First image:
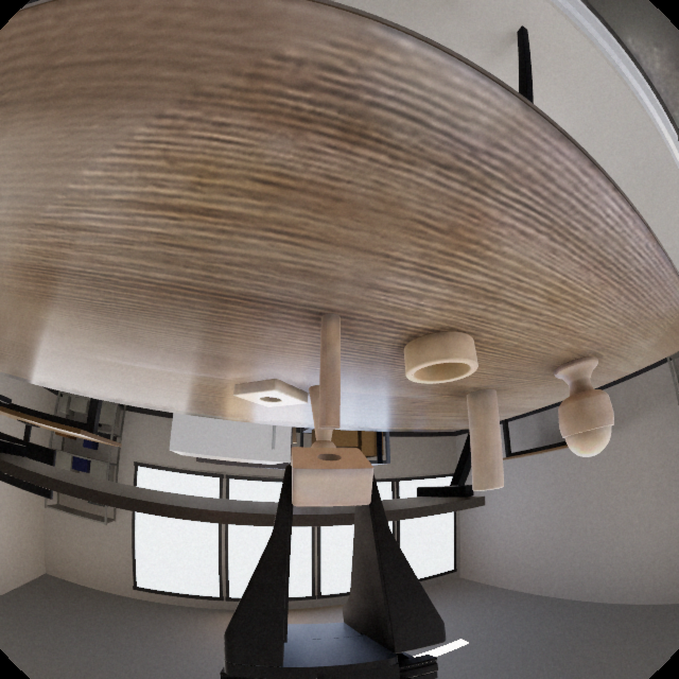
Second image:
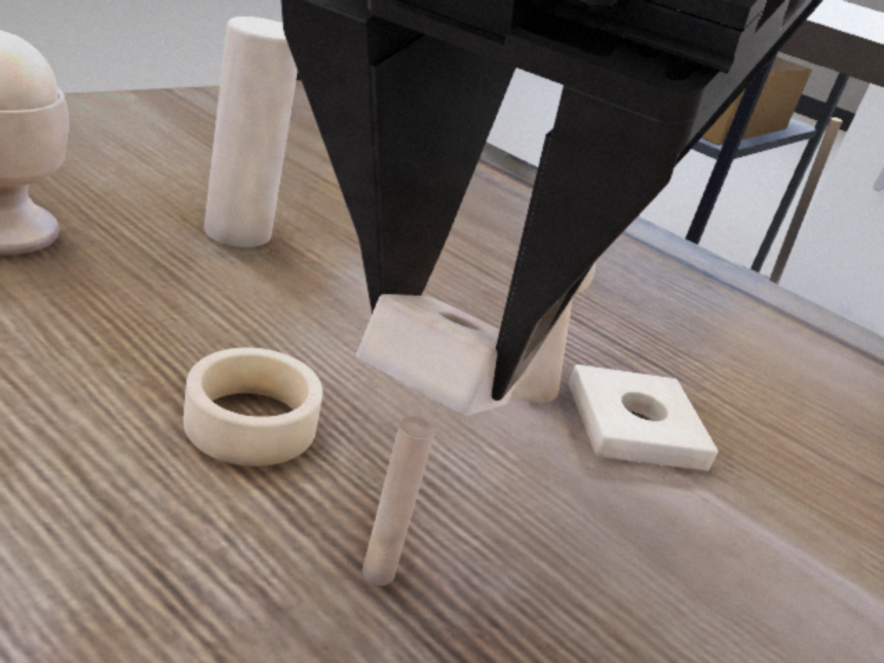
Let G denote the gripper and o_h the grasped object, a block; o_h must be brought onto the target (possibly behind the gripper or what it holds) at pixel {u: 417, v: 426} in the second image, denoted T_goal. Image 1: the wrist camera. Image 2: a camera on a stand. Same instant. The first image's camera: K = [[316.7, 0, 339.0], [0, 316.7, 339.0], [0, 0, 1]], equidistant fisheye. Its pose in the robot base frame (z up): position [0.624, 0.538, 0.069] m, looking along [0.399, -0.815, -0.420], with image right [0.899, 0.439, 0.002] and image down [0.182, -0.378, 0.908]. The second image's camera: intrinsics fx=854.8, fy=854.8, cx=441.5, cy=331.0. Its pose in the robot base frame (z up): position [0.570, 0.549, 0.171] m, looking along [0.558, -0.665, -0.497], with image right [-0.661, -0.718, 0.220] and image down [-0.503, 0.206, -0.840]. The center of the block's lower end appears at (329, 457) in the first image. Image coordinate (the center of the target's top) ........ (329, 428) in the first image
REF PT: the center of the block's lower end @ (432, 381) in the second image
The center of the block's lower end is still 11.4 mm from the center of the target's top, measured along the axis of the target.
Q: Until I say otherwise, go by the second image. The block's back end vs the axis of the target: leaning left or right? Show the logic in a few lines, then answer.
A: Leading end at (432, 381)
10 mm back along its center line: (449, 342)
If it were straight, that would be at (442, 345)
The difference has a component of 6.0 px right
At about 4.36 px/mm, that's 6.0 / 4.36 = 1.4 mm
Its back end leans asin(1.4 / 10) = 8° that way, so its leading end points left
Answer: right
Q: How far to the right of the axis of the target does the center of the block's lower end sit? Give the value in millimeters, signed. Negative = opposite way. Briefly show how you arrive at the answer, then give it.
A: Leading end at (432, 381), target at (417, 426)
Gap along the axis ≈ 11.4 mm
Pushed straight on, it lands at (422, 419)
Its miss has a component of 3.0 px right
Scale that way ≈ 4.19 px/mm
Offset = 3.0 / 4.19 = 0.7 mm
Answer: 0.7
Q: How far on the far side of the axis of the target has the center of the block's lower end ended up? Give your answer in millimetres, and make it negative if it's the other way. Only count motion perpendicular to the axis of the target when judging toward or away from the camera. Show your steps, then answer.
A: The second image: leading end at (432, 381), target at (417, 426)
The first image: leading end at (329, 457), target at (329, 428)
Let g be the gap along the axis, d the offset away from the second image's camera, and s the offset to the right in the second image
s ≈ 0.7 mm
In the second image it looks 11.1 mm out along the axis: 0.81 g + 0.59 d = 11.1
In the first image it looks 11.8 mm out along the axis: 0.99 g + 0.15 d + 0.04 s = 11.8
Solving: g = 11.4 mm, d = 3.1 mm
Answer: 3.1
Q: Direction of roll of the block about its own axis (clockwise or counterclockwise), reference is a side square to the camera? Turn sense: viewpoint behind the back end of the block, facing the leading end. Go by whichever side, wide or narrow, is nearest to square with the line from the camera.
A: clockwise
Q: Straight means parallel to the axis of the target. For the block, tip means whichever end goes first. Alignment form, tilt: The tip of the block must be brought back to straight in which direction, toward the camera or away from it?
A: The tip must be brought back 19° away from the camera.
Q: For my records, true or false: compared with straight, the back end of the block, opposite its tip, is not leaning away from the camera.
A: False
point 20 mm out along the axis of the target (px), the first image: (329, 478)
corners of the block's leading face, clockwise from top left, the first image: (291, 446), (358, 447), (375, 468), (292, 468)
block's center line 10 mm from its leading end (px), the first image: (328, 479)
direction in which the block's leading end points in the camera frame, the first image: [0.05, -1.00, 0.07]
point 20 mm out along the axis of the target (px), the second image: (436, 356)
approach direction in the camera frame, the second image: [-0.22, 0.84, 0.50]
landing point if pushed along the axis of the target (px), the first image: (329, 429)
